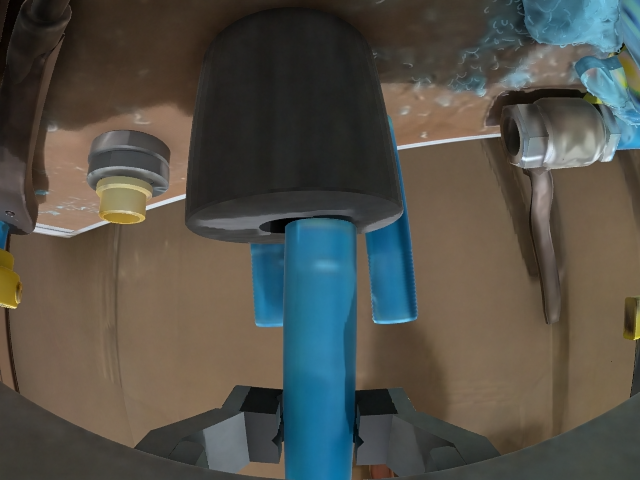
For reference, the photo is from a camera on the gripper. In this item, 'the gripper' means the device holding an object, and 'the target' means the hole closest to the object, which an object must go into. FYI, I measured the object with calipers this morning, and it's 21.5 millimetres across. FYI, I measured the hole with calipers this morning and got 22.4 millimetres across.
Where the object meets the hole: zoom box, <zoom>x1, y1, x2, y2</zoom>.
<zoom>160, 160, 480, 480</zoom>
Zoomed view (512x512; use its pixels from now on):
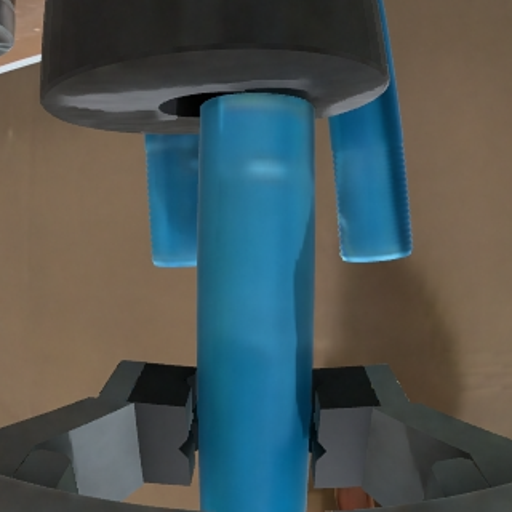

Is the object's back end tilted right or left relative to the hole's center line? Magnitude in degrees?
Left, 4.9°

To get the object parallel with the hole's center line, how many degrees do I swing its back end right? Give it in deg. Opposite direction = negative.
4.9

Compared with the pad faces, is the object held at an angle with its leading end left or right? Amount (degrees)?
Left, 0.1°

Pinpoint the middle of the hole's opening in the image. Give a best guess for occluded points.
(215, 105)

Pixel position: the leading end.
(257, 107)

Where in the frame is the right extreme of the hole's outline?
(272, 102)

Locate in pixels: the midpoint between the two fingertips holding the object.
(254, 395)

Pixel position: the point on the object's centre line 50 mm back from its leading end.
(254, 370)

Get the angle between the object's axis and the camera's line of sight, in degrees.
76.8°

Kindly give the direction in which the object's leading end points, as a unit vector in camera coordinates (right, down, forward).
[0.01, -0.98, 0.19]

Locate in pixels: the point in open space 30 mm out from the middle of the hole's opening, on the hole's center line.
(226, 260)

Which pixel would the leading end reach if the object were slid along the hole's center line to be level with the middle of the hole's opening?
(257, 99)

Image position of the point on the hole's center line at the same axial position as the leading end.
(216, 113)
